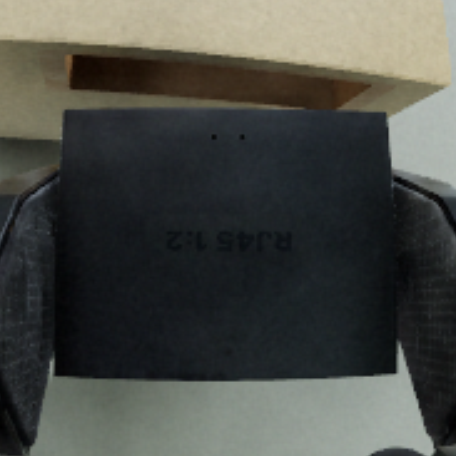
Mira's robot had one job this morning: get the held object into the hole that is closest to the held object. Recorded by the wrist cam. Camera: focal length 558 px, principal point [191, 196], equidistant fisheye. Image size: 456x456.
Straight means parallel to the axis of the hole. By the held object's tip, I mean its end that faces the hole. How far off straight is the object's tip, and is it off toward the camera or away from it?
3°, away from the camera
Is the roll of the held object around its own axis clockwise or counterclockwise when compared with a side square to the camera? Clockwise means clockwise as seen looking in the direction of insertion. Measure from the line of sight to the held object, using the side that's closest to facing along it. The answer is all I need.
Clockwise
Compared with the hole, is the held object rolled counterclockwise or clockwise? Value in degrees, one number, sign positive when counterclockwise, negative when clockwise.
10
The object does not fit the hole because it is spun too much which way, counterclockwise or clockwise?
counterclockwise
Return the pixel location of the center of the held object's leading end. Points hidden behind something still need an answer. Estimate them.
[225, 124]
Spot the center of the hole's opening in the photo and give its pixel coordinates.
[216, 84]
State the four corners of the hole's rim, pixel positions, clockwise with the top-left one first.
[64, 54], [373, 84], [333, 111], [69, 89]
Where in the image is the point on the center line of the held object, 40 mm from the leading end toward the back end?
[225, 348]
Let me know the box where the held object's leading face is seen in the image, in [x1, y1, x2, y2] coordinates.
[61, 108, 388, 141]
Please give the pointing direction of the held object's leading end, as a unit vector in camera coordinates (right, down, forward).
[0.01, -0.98, 0.19]
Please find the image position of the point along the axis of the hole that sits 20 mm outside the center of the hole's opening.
[214, 188]
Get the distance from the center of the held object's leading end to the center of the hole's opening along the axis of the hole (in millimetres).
8.7 mm
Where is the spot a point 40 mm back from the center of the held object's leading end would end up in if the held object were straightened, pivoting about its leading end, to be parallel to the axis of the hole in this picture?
[219, 347]
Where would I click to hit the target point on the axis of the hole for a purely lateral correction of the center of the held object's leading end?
[215, 128]
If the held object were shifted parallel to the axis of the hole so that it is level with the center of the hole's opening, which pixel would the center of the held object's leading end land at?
[225, 79]
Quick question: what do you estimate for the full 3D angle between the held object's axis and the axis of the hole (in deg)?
3°
